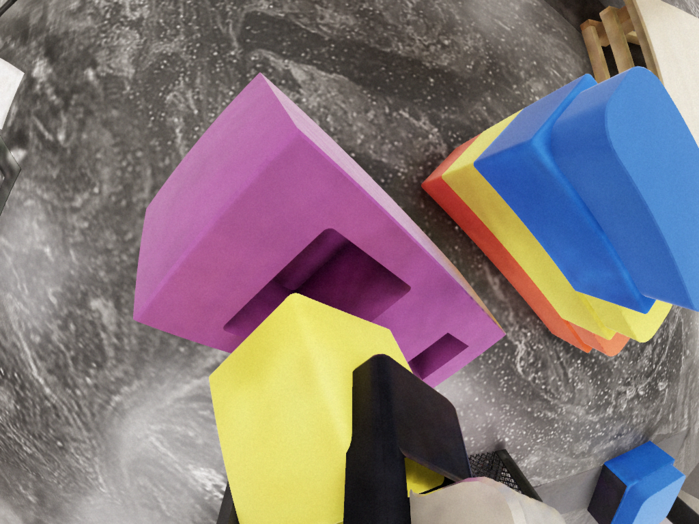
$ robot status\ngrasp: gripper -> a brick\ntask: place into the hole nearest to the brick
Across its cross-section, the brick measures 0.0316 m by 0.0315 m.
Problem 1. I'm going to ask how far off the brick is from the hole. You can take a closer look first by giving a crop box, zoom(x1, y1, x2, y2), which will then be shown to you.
zoom(110, 130, 490, 510)
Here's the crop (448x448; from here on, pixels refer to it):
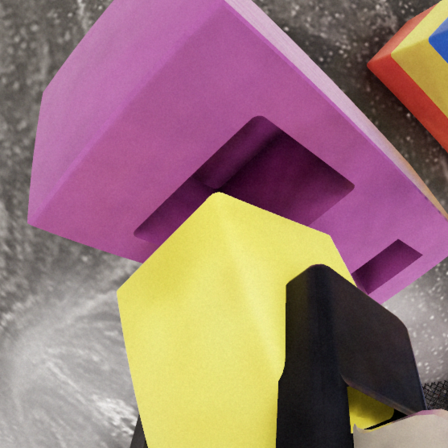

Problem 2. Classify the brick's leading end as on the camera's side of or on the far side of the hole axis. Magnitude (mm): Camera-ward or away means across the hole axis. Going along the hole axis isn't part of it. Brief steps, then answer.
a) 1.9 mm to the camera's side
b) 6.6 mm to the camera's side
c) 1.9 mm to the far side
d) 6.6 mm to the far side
Leading end at [225, 265], hole at [251, 210]
Gap along the axis ≈ 8.9 mm
Pushed straight in, it lands at [213, 229]
Its miss has a component of 5.7 px away from the camera
Scale that way ≈ 2.93 px/mm
Offset = 5.7 / 2.93 = 1.9 mm
=> c

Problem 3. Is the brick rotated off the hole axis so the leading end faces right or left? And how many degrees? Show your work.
Leading end at [225, 265]
20 mm back along its center line: [259, 361]
If it were straight, that would be at [259, 360]
The difference has a component of 0.7 px left
At about 5.94 px/mm, that's 0.7 / 5.94 = 0.1 mm
Its tail end leans asin(0.1 / 20) = 0° that way
=> 0 degrees

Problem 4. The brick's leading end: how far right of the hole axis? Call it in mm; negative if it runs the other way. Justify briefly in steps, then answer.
Leading end at [225, 265], hole at [251, 210]
Gap along the axis ≈ 8.9 mm
Pushed straight in, it lands at [213, 229]
Its miss has a component of 41.5 px left
Scale that way ≈ 4.94 px/mm
Offset = 41.5 / 4.94 = 8.4 mm
=> -8.4

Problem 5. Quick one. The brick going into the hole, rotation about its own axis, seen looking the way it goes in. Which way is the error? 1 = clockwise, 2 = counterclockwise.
2

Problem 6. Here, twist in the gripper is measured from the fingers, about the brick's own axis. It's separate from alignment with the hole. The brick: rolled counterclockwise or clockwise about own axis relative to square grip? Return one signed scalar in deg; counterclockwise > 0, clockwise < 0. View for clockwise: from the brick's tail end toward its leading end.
0
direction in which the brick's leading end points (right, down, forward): [-0.35, -0.66, 0.66]
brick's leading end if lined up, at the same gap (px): [265, 245]
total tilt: 0 degrees
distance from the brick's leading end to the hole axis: 8.6 mm
